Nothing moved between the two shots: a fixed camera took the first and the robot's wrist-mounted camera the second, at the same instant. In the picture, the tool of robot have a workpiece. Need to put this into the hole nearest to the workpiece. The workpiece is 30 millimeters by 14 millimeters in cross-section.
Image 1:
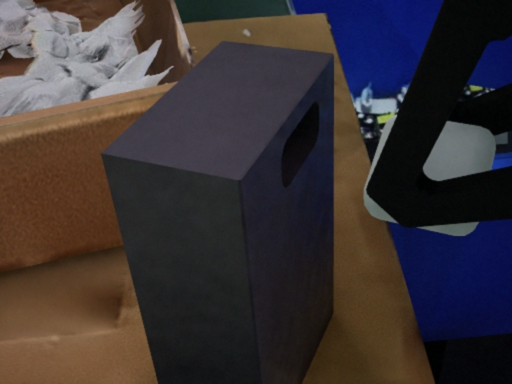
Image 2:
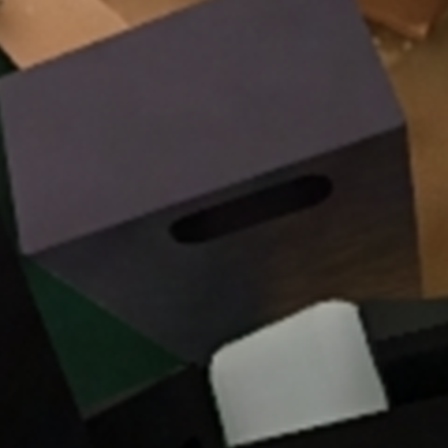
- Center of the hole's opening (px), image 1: (301, 143)
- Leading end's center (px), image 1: (374, 162)
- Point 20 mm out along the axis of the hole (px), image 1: (370, 154)
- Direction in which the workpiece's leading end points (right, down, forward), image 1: [-0.92, -0.20, 0.34]
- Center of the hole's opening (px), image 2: (251, 210)
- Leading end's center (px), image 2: (281, 324)
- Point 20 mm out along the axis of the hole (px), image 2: (281, 313)
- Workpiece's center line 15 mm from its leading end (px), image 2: (307, 410)
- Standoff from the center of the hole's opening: 21 mm
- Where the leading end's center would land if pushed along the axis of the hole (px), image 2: (248, 215)
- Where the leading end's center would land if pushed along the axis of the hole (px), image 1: (300, 149)
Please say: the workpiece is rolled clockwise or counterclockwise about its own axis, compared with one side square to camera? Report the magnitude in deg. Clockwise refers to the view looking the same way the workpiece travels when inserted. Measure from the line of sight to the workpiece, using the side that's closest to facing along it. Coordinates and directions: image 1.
Clockwise, 30.5°
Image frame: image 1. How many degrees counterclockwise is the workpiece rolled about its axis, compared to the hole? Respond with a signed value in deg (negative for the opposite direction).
24.5
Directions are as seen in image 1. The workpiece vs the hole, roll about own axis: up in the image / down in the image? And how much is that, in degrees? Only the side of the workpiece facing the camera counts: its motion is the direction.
Down, 24.5°
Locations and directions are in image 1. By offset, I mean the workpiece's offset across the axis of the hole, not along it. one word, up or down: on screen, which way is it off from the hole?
down
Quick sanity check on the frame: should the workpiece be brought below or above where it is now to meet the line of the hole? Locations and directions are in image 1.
Above
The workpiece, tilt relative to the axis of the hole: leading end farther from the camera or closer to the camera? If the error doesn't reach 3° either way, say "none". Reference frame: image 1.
none
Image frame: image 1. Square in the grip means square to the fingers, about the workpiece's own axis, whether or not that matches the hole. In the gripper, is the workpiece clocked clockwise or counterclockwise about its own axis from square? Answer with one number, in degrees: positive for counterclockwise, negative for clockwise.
23.4
